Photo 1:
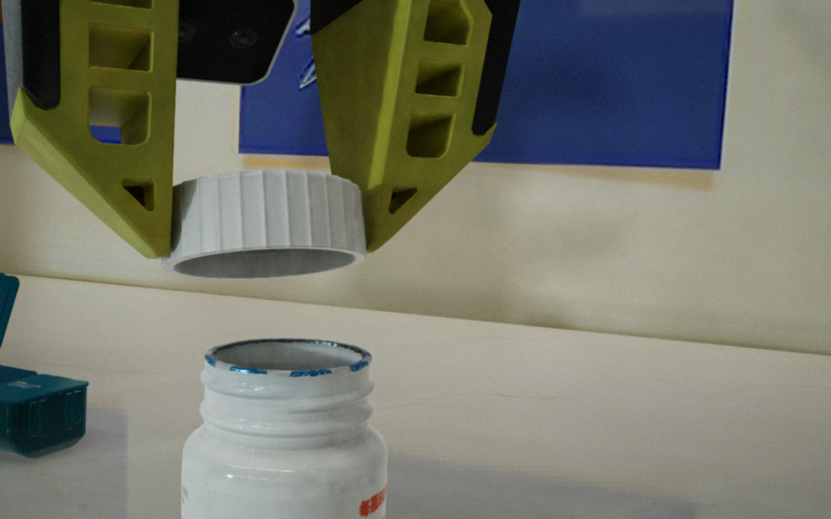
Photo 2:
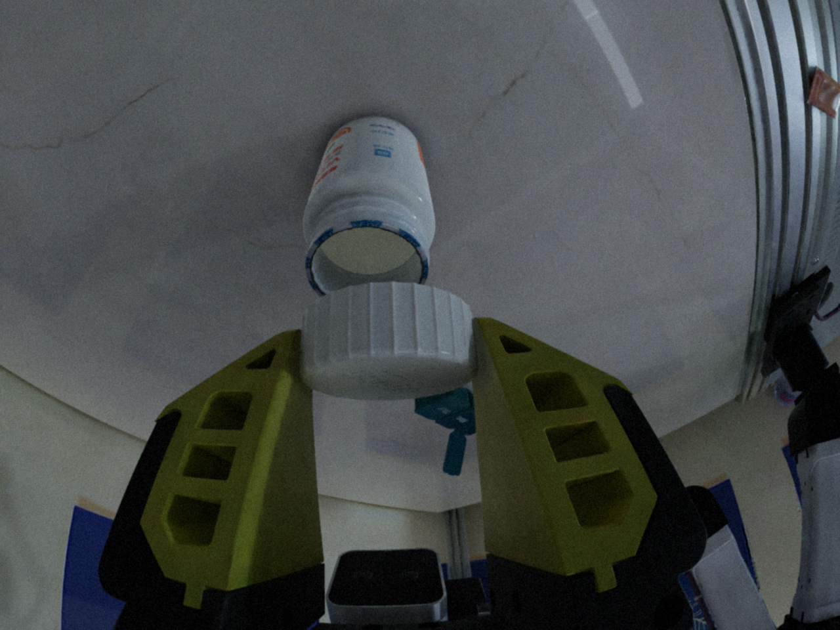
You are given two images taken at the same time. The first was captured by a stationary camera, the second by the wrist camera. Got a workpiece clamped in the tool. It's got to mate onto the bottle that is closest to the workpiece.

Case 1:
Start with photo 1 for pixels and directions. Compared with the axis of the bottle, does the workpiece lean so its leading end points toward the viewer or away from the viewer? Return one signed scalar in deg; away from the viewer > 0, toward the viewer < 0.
-15
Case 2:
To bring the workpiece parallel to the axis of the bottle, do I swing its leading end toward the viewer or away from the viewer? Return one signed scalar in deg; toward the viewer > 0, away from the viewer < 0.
-15
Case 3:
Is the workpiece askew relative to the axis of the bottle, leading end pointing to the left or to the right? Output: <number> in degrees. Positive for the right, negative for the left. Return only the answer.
+5
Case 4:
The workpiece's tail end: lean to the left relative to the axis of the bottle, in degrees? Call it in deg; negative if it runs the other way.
+5
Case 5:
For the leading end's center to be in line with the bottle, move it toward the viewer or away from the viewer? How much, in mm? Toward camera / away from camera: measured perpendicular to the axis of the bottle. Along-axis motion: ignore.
2 mm away
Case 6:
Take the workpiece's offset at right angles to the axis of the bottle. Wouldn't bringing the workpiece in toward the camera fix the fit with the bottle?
No
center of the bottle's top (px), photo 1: (289, 353)
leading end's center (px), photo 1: (266, 264)
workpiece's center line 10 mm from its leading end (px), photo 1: (263, 218)
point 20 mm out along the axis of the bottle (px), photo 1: (292, 260)
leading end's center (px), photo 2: (387, 323)
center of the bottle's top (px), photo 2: (366, 273)
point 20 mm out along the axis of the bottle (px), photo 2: (364, 328)
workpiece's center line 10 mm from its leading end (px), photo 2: (388, 362)
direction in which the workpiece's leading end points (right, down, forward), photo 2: [-0.06, -0.90, 0.42]
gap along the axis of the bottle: 19 mm
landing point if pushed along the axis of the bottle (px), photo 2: (386, 271)
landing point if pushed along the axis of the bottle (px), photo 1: (264, 354)
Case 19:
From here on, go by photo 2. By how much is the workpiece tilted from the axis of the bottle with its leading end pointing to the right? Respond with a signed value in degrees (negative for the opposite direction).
-1
